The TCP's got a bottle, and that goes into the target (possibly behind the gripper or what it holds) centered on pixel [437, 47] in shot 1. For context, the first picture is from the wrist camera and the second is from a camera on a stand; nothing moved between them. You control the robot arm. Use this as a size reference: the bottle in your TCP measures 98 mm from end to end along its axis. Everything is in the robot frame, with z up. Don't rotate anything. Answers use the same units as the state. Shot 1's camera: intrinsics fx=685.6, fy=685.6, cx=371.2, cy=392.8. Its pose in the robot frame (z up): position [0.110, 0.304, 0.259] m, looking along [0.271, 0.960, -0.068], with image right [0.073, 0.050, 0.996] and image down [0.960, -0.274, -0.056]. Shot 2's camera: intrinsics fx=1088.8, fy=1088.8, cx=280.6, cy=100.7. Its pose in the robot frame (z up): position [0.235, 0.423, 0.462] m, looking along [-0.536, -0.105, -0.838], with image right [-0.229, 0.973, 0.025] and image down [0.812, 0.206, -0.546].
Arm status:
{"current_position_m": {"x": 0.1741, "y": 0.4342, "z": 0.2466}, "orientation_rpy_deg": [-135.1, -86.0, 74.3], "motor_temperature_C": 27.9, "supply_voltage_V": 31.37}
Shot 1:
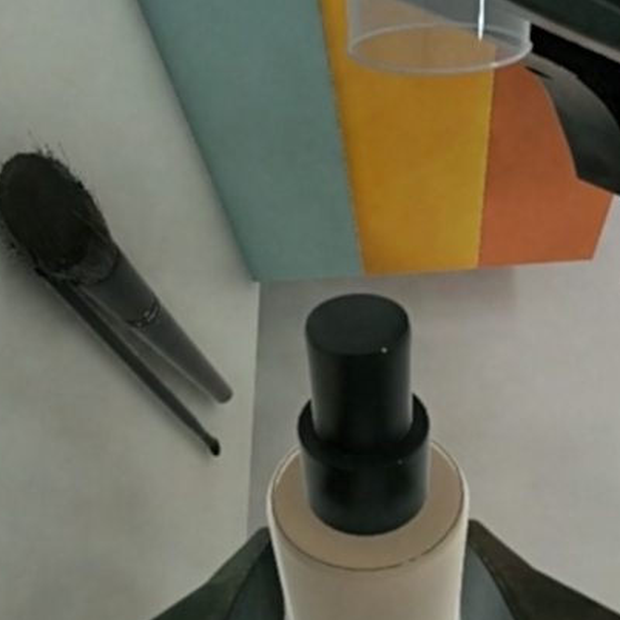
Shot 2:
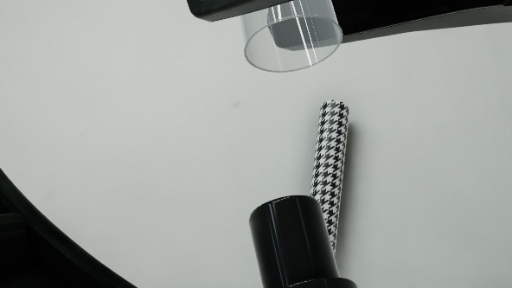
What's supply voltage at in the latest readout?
31.37 V
